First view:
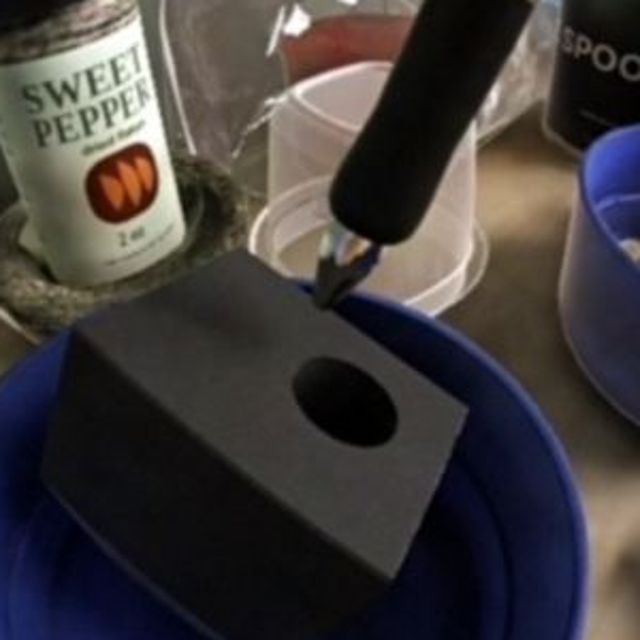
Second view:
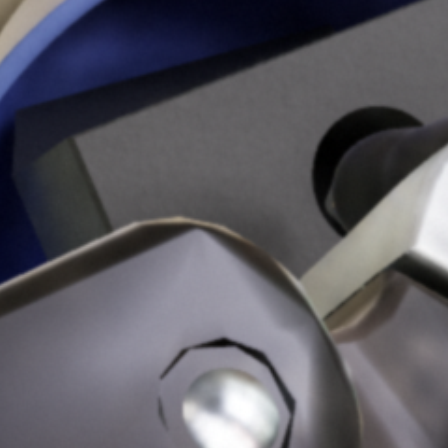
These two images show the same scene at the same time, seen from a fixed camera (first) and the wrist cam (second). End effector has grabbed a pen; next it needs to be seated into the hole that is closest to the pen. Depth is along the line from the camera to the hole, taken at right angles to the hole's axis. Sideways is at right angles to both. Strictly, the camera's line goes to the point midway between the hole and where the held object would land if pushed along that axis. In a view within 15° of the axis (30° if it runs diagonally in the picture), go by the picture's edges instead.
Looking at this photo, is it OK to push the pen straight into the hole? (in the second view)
Not yet. Move the pen 10.2 mm farther from the camera. Then push it straight in.
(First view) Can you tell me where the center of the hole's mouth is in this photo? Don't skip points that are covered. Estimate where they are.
(346, 399)
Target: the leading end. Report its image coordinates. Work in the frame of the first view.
(320, 305)
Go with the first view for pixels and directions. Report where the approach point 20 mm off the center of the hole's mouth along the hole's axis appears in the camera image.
(419, 295)
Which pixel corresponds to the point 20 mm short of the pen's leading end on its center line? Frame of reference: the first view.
(387, 180)
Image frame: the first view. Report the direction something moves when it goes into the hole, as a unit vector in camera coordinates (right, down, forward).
[-0.41, 0.80, 0.44]
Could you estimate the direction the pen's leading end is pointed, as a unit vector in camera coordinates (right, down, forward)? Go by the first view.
[-0.38, 0.80, 0.46]
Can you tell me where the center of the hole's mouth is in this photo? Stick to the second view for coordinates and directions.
(381, 178)
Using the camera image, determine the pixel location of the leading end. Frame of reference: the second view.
(337, 203)
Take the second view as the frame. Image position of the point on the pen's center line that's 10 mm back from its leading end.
(369, 196)
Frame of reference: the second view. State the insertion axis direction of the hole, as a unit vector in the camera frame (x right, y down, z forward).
[-0.40, 0.14, 0.90]
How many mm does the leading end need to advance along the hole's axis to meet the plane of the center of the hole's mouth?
10.5 mm
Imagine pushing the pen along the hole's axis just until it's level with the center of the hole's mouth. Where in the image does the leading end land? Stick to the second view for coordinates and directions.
(305, 213)
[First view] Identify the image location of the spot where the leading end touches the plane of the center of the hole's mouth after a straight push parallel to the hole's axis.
(289, 358)
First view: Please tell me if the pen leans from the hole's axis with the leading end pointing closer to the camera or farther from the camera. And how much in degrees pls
1.4 degrees farther
